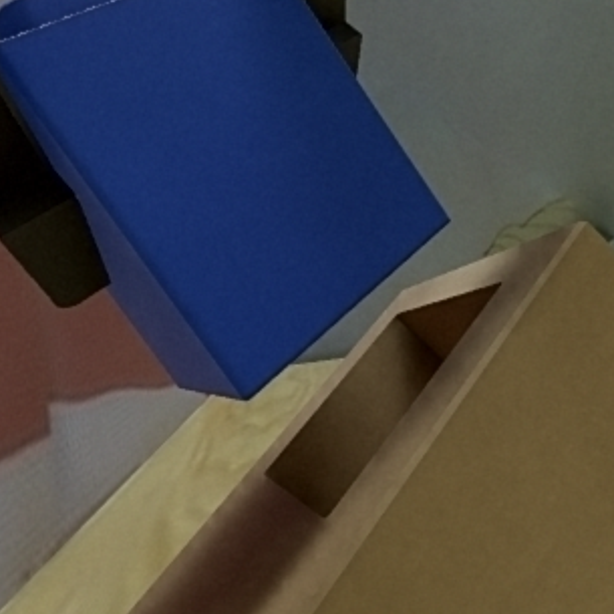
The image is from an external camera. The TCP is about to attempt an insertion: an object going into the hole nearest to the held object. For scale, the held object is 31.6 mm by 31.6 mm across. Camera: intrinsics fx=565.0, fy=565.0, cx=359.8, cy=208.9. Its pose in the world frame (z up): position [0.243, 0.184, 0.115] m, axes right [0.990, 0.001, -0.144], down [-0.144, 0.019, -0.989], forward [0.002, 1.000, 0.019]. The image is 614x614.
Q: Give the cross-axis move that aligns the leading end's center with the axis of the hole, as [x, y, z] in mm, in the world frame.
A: [-1.5, 3.9, -0.9]
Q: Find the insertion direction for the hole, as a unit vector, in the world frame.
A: [0.59, 0.05, -0.81]
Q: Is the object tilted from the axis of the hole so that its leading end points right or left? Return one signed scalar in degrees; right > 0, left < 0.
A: -9
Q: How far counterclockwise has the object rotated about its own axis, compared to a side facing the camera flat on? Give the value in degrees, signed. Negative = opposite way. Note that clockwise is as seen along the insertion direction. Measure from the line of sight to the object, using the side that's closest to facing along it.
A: 21
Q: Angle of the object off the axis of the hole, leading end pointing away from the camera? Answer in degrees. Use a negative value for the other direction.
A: 5
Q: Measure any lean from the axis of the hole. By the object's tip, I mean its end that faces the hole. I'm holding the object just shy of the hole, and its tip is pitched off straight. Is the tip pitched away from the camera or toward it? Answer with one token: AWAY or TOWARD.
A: AWAY
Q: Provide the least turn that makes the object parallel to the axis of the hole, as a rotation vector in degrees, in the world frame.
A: [-2, -10, -2]
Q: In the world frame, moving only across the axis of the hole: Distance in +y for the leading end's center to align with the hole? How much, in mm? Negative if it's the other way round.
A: 4
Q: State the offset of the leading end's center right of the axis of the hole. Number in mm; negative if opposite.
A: 1
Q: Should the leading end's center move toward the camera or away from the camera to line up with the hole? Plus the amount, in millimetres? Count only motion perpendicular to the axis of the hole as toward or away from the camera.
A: away, 4 mm
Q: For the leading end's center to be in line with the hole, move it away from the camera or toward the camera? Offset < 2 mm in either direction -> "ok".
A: away
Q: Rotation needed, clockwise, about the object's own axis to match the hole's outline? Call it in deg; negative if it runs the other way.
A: 5
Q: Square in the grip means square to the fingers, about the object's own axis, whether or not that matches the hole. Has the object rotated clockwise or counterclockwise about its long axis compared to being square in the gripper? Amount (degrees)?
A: counterclockwise, 5°
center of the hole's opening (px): (371, 386)
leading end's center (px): (306, 310)
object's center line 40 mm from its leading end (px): (120, 47)
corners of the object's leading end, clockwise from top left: (178, 388), (338, 259), (453, 219), (247, 403)
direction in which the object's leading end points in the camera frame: [0.56, 0.82, 0.09]
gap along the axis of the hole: 14 mm
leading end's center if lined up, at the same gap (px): (298, 313)
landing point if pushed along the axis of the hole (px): (383, 387)
